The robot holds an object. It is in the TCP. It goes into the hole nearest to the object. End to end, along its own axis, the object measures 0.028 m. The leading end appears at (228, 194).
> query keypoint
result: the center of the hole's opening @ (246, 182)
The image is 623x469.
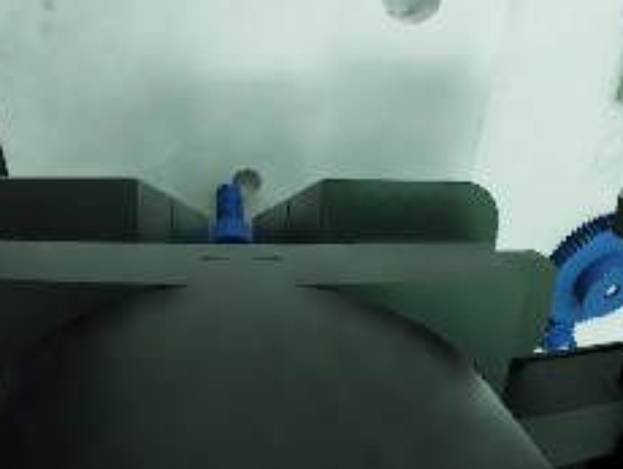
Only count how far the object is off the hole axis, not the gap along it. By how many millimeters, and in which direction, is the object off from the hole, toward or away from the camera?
3 mm away from the camera
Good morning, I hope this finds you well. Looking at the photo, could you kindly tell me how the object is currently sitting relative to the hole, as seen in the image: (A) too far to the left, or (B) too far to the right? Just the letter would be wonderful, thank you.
A
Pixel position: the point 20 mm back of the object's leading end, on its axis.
(230, 235)
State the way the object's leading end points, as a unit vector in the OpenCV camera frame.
[-0.09, -0.58, 0.81]
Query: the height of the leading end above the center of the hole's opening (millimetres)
2 mm
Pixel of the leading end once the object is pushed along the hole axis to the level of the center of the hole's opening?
(228, 191)
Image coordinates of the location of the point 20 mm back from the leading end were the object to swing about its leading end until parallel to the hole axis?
(230, 234)
